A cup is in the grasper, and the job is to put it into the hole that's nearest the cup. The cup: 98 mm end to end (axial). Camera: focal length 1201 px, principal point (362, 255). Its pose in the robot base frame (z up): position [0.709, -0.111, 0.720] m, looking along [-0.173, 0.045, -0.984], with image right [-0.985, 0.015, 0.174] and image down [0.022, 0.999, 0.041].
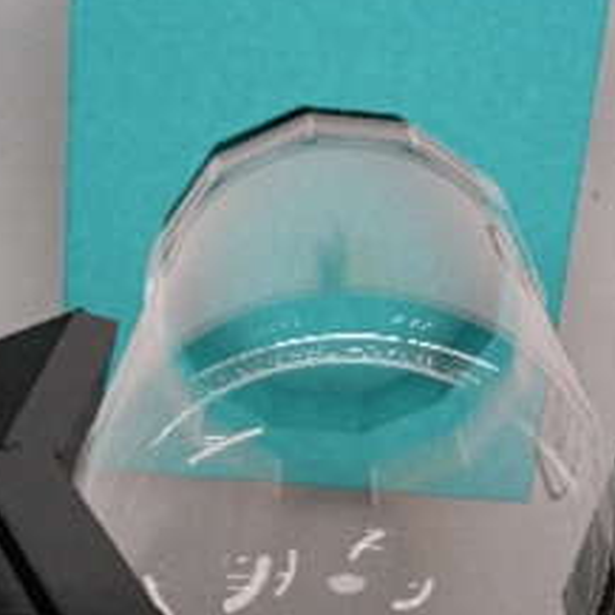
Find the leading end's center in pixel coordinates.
(342, 300)

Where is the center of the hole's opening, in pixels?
(332, 277)

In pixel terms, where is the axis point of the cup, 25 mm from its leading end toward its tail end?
(343, 348)

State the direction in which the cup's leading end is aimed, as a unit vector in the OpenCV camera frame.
[-0.02, -0.31, 0.95]

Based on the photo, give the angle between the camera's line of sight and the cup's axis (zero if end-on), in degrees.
20 degrees

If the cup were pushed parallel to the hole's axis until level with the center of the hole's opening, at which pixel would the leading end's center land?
(342, 263)

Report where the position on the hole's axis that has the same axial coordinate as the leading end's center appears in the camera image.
(331, 315)

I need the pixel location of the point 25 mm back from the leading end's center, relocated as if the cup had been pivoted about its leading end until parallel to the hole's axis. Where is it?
(342, 348)

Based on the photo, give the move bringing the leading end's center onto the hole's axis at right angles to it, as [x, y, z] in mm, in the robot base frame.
[2.1, 3.2, -1.3]

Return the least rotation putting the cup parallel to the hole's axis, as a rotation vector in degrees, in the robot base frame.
[0, 0, 0]

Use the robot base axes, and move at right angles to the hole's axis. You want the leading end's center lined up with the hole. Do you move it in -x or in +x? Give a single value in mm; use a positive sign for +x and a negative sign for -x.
2.1

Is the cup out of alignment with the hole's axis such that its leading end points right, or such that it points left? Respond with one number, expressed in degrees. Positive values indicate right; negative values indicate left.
0

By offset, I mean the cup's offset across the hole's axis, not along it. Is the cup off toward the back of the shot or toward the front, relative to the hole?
Toward the front

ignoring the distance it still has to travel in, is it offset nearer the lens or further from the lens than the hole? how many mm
nearer the lens, 3.4 mm

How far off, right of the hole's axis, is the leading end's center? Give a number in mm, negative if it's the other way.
2.2
